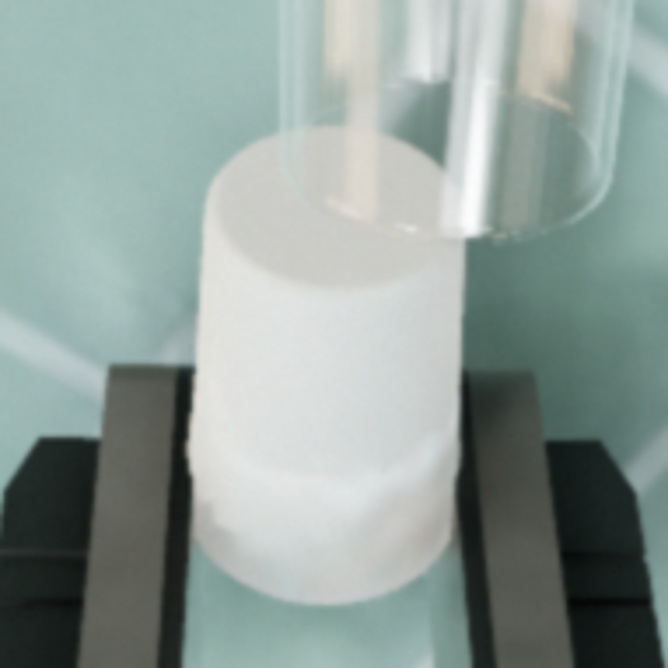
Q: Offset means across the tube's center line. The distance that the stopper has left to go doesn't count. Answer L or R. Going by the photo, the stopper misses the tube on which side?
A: L
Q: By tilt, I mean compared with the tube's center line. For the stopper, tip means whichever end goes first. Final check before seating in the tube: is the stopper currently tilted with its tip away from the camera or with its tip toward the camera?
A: It is tilted with its tip 11° toward the camera.
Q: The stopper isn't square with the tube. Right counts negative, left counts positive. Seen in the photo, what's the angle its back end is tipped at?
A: 2°
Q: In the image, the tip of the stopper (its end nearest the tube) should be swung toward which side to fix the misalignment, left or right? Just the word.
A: left
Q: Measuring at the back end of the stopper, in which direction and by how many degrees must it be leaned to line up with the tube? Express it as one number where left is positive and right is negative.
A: -2°
